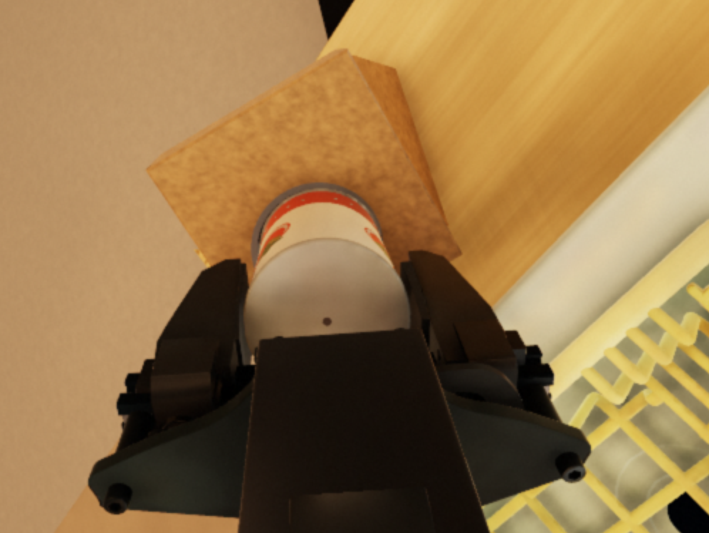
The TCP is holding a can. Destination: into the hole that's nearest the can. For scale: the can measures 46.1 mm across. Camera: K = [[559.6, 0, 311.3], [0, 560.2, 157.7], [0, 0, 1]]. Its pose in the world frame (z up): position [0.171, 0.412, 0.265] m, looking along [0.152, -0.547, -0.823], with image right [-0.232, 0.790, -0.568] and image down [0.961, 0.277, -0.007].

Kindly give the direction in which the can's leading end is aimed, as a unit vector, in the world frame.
[-0.02, -0.60, -0.80]
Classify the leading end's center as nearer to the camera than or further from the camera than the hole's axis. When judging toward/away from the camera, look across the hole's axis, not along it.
nearer
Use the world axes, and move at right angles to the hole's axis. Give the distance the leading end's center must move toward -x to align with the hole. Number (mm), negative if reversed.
-3.1
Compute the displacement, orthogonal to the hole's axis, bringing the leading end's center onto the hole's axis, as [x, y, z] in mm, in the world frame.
[3.1, 0.4, -0.4]
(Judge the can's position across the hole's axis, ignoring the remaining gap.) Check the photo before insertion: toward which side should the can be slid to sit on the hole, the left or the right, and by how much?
The left, 1.1 mm
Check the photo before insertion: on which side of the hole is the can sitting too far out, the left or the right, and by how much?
The right, 1.1 mm
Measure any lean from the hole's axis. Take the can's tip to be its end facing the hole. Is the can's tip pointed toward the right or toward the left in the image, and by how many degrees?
Toward the right, 4°
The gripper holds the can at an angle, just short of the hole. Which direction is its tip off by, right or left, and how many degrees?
Right, 4 degrees
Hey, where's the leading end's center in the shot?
(320,248)
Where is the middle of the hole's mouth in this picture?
(317,247)
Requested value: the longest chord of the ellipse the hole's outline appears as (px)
120
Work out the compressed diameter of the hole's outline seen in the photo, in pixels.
113
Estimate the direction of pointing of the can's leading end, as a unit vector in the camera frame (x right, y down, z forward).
[-0.01, -0.18, 0.98]
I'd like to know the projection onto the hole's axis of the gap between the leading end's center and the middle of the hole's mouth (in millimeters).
9.9
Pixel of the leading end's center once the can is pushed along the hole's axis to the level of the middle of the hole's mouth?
(318,239)
